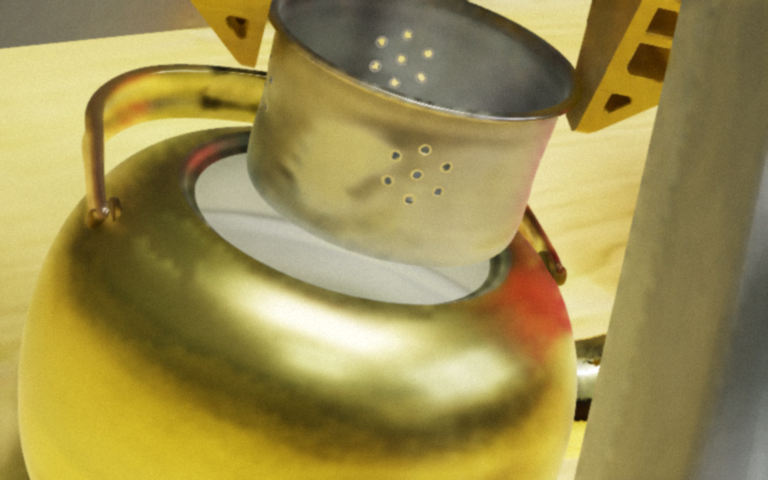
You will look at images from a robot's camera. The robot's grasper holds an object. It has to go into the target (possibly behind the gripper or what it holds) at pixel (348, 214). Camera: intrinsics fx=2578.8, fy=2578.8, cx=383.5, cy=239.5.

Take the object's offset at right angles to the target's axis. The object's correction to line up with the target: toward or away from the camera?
Toward
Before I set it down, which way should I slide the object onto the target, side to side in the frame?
Left
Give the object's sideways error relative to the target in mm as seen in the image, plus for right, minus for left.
+5.9 mm
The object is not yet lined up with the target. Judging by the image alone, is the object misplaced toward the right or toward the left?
Toward the right
